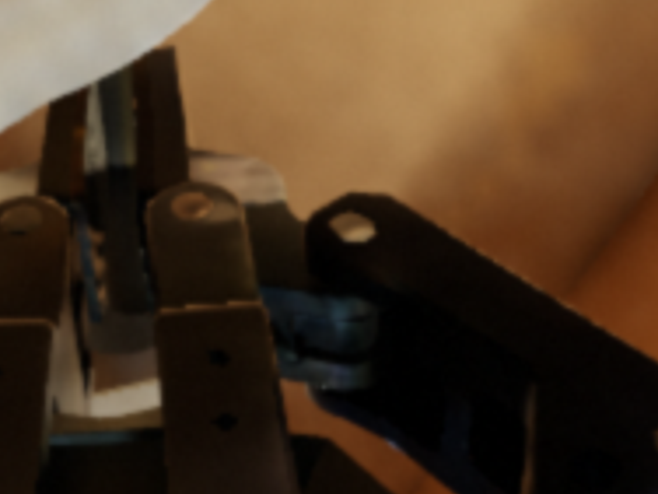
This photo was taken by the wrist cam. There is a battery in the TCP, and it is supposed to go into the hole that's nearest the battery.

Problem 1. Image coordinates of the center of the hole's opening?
[123, 327]

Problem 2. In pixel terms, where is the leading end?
[137, 304]

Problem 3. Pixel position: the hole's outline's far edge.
[121, 302]

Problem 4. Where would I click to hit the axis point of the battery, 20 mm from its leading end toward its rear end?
[128, 191]

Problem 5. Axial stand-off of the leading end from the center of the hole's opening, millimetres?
3.0 mm

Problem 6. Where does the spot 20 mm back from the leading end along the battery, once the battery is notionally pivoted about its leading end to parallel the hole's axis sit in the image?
[128, 196]

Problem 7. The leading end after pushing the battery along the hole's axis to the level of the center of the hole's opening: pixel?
[139, 319]

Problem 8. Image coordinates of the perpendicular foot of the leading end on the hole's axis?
[121, 312]

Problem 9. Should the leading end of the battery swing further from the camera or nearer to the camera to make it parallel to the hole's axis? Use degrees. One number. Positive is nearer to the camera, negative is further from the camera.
-5

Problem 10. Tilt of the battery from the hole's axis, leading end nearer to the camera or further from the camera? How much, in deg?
5 degrees nearer

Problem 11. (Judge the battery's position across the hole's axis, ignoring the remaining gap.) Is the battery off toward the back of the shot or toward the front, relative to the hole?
Toward the back
